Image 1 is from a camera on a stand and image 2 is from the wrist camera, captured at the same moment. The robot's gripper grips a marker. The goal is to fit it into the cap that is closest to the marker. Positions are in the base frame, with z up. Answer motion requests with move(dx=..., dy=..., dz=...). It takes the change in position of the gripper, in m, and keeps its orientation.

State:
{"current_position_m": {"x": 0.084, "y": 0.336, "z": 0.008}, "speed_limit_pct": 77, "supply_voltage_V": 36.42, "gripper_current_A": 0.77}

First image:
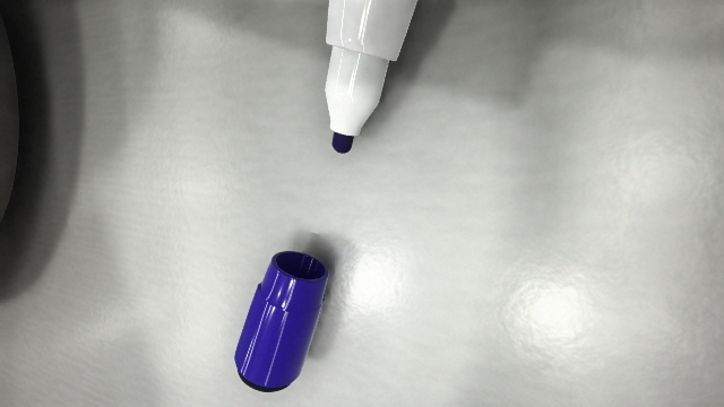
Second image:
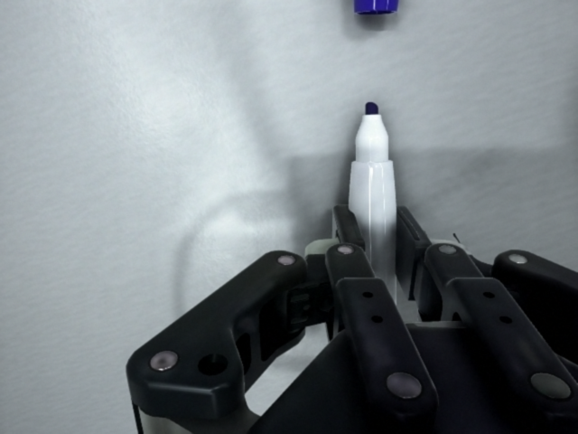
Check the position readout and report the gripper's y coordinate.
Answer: 0.336

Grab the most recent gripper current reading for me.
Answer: 0.77 A

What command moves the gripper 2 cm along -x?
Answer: move(dx=-0.020, dy=0.000, dz=0.000)
